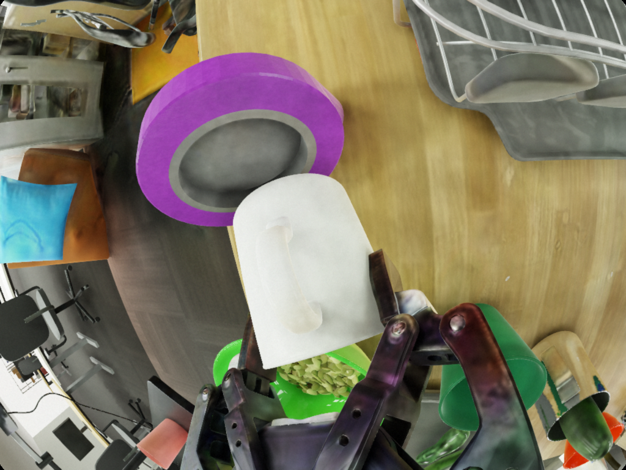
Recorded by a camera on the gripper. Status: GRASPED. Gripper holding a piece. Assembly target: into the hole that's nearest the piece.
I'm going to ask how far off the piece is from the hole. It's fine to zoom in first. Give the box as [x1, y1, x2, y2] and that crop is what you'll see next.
[130, 110, 460, 440]
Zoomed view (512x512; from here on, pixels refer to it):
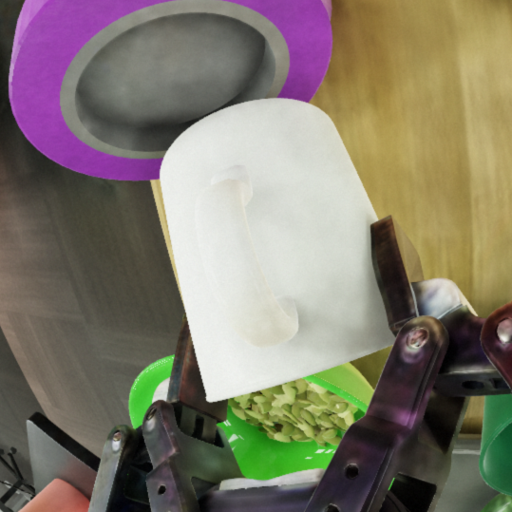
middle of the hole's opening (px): [177, 92]
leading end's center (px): [245, 148]
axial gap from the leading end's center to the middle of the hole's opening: 11.4 mm
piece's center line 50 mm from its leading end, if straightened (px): [288, 271]
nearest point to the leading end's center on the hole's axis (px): [183, 118]
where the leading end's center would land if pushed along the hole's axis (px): [237, 124]

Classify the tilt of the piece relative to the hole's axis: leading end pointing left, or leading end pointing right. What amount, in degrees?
right, 1°

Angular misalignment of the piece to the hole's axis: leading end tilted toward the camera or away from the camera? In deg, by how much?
0°

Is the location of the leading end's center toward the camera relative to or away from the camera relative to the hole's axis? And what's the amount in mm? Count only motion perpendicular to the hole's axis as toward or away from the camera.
away, 28.5 mm

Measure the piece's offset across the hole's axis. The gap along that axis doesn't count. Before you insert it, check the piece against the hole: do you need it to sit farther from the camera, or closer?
Closer
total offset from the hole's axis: 33.5 mm
